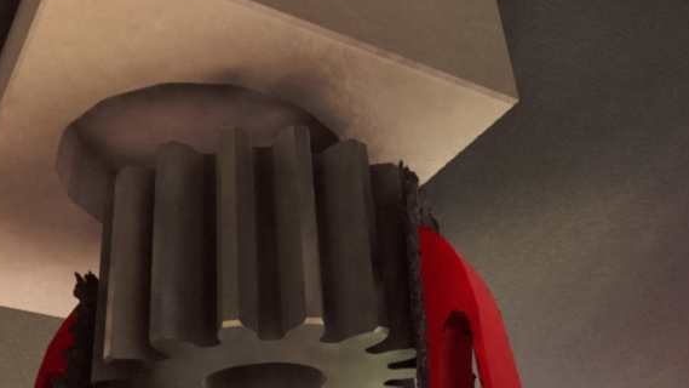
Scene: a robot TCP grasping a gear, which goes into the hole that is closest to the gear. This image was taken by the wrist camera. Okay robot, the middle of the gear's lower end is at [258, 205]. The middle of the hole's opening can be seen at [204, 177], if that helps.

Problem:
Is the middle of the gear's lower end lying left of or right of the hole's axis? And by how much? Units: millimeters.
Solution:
Right, 8 mm
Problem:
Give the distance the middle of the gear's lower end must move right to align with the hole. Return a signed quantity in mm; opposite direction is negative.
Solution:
-8
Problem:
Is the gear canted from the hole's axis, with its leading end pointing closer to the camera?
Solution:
Yes
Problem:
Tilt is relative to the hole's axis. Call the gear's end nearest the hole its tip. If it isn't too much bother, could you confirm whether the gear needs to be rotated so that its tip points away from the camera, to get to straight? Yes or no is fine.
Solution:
Yes
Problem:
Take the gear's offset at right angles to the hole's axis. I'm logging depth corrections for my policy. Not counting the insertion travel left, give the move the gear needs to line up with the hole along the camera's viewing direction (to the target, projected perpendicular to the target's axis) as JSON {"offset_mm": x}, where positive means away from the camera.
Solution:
{"offset_mm": 5}
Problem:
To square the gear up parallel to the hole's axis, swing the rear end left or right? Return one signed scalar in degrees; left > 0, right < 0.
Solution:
3
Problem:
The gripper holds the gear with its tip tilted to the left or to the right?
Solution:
The tip is tilted to the left.
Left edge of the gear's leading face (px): [105, 207]
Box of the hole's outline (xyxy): [54, 82, 349, 249]
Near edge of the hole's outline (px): [203, 81]
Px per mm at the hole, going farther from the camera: 3.7
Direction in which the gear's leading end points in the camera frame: [-0.06, -0.83, 0.55]
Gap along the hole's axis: 8 mm
